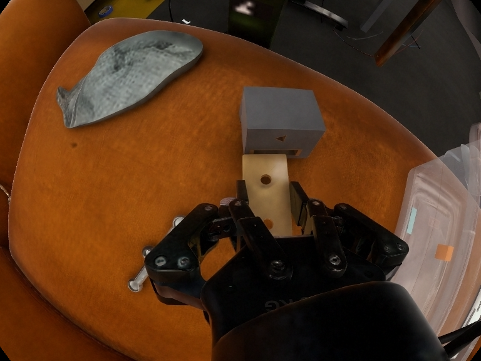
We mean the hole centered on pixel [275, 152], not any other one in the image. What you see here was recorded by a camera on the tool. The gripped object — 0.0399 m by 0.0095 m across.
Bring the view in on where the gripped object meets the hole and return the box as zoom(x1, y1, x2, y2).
zoom(200, 140, 320, 260)
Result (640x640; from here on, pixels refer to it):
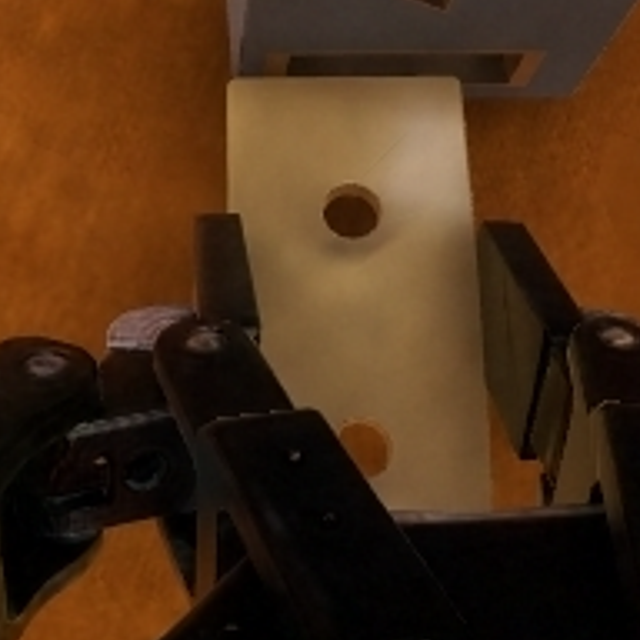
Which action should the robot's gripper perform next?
Swing the gripped object's rear end 3° to the right, pivoting on its leading end. Turn it 5° clockwise, as seen from its rear end. Move the gripped object 11.0 mm to the right and 0.9 mm toward the viewer. Then guide it straight in.
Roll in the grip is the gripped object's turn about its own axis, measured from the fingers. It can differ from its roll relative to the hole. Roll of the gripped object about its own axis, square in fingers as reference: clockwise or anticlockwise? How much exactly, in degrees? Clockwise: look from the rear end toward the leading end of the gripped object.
Anticlockwise, 6°
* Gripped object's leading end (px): (342, 88)
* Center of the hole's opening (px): (404, 69)
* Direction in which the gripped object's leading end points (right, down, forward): [0.00, -0.94, 0.35]
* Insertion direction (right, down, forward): [-0.05, -0.93, 0.37]
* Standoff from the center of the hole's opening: 1.6 mm
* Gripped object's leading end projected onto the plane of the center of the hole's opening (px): (341, 80)
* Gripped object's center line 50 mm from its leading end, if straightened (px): (373, 371)
